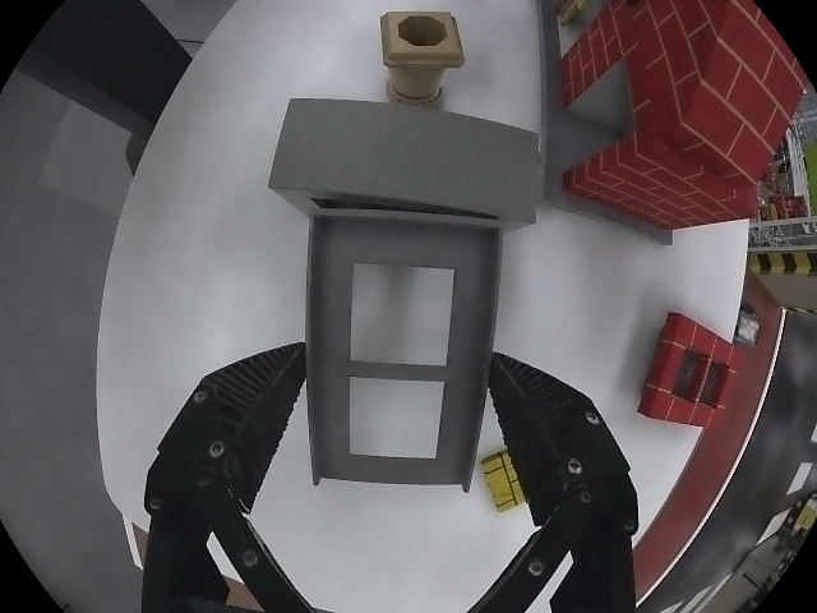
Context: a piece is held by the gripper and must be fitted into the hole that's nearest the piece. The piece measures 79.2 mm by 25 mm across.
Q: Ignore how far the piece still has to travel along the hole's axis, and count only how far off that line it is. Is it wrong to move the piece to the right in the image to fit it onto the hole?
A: Yes
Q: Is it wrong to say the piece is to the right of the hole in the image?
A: No
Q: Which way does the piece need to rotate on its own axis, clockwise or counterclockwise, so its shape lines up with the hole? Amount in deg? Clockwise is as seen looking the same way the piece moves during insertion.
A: clockwise, 1°
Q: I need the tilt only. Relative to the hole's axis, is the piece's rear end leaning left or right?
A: right
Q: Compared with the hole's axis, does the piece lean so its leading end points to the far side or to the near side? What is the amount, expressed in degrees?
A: near side, 4°
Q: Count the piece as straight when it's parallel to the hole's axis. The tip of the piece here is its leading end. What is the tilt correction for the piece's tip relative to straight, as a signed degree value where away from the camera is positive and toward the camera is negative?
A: +4°
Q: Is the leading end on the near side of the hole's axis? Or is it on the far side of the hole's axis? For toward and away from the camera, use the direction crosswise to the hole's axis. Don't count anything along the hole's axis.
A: near side
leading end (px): [407, 216]
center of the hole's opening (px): [399, 213]
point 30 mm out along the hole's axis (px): [391, 275]
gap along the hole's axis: 4 mm
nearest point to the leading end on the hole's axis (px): [398, 221]
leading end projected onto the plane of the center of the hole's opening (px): [408, 207]
